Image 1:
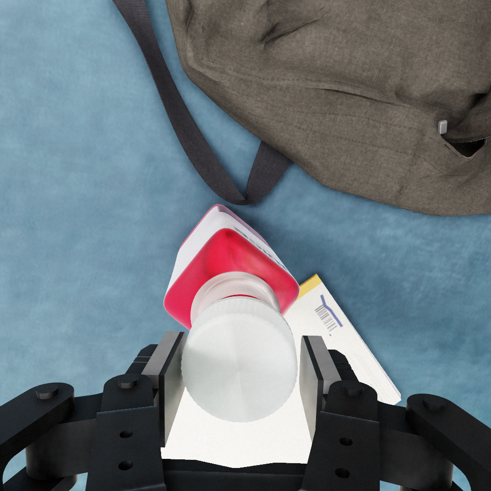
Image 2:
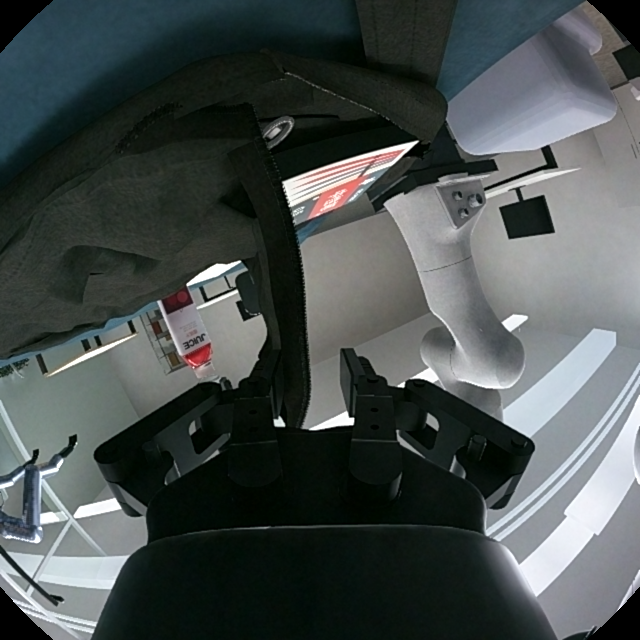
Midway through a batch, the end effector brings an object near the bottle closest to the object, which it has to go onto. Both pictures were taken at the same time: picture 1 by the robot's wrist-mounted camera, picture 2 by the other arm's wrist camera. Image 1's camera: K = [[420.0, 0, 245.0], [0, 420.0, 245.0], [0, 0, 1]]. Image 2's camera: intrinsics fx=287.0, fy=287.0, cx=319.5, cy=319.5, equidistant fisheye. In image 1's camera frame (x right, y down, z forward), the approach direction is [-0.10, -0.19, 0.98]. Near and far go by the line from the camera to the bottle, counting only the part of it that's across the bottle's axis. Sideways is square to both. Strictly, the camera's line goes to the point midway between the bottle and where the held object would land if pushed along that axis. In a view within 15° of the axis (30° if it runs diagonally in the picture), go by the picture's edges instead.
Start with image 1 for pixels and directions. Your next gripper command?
Tilt the object's back end 7° right, pivoting on its leading end. Move the object 0.6 mm right and 1.7 mm to the near side. Then slide it straight on.
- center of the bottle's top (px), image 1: x=239, y=333
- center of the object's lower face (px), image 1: x=241, y=347
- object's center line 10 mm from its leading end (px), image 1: x=240, y=359
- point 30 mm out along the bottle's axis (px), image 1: x=247, y=368
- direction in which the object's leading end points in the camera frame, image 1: [0.02, -0.19, 0.98]
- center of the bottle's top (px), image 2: x=206, y=373
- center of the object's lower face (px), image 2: x=208, y=378
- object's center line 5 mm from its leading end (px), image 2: x=209, y=380
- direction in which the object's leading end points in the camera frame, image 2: [-0.24, -0.95, -0.17]
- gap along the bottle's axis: 9.7 mm
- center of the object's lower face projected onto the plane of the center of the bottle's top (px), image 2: x=206, y=373
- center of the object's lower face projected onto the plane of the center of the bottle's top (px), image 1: x=239, y=337
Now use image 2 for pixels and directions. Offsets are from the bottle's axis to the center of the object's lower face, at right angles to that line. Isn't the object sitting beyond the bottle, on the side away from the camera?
Yes
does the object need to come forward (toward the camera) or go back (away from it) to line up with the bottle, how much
forward, 1.7 mm
